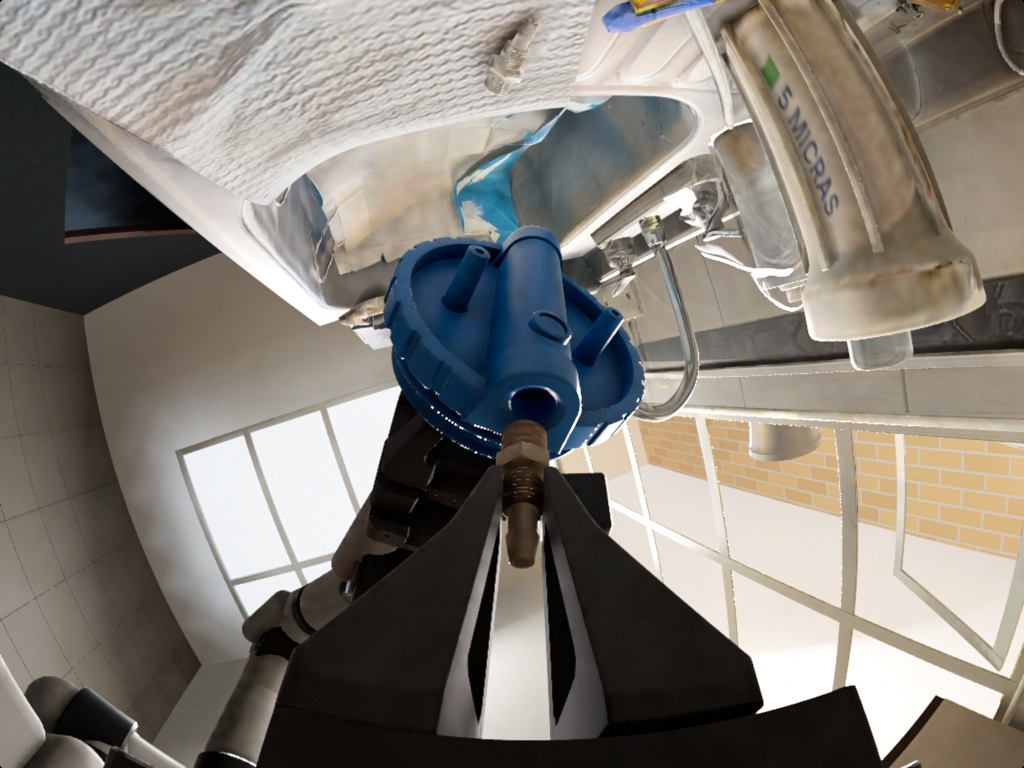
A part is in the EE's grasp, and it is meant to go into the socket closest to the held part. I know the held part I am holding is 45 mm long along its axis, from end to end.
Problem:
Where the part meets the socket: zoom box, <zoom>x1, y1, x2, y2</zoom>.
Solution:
<zoom>410, 310, 670, 570</zoom>
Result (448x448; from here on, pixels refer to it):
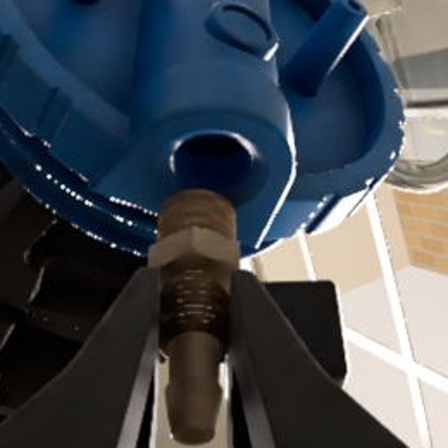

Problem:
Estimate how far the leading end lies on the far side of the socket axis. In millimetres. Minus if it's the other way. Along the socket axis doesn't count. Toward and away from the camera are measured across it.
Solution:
+9.1

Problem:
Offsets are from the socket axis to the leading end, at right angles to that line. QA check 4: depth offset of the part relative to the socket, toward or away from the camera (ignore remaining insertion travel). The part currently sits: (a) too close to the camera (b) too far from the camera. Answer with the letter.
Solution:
b

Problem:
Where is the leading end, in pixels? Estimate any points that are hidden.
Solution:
(196, 215)

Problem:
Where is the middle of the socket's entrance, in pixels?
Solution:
(211, 172)

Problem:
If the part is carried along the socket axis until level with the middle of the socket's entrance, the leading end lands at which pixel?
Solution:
(196, 208)

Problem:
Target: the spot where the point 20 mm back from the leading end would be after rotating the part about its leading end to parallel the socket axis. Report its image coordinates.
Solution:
(194, 310)

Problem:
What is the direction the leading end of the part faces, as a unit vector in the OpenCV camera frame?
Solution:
[0.03, -0.57, 0.82]

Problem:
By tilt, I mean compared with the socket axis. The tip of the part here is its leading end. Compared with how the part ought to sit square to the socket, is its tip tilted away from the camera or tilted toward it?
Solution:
Away from the camera

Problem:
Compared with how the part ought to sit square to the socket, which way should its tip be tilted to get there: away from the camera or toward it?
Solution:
Toward it

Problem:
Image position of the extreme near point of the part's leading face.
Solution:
(196, 186)

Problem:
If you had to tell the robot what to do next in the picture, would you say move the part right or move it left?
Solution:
I'd say move it right.

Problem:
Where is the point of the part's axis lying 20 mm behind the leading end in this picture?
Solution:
(195, 301)
